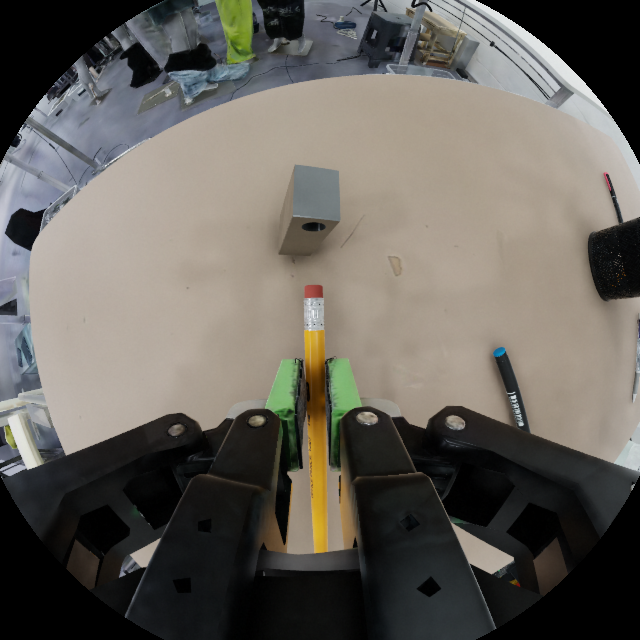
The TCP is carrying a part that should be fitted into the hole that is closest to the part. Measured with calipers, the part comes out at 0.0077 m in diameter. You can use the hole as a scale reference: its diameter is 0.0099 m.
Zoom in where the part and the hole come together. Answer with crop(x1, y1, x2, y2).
crop(220, 140, 430, 350)
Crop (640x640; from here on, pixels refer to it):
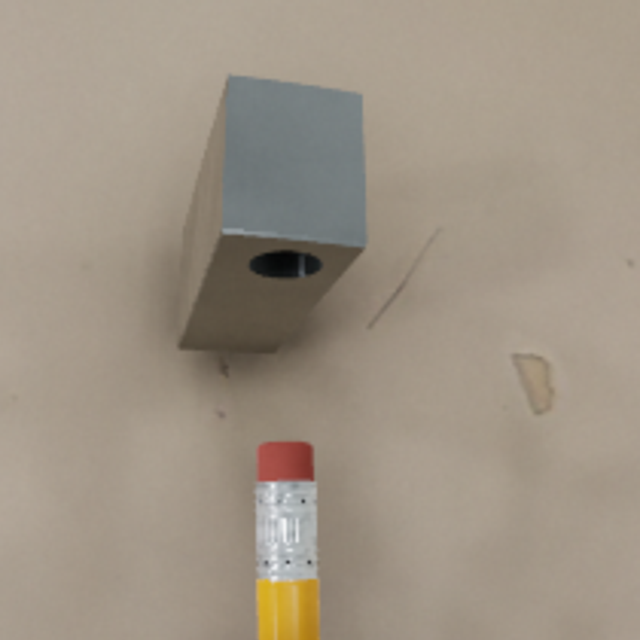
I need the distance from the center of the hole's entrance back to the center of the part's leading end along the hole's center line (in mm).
25.0
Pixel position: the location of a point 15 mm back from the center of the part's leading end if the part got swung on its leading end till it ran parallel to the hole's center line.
(284, 565)
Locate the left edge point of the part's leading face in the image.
(256, 444)
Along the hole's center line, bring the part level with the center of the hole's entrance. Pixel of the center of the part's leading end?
(285, 256)
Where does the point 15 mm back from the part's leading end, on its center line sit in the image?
(287, 564)
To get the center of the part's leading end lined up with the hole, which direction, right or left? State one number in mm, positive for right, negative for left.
0.0
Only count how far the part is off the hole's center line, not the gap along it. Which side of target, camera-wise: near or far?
Near.
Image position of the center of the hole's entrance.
(285, 265)
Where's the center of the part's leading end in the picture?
(284, 443)
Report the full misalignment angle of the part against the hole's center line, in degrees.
3
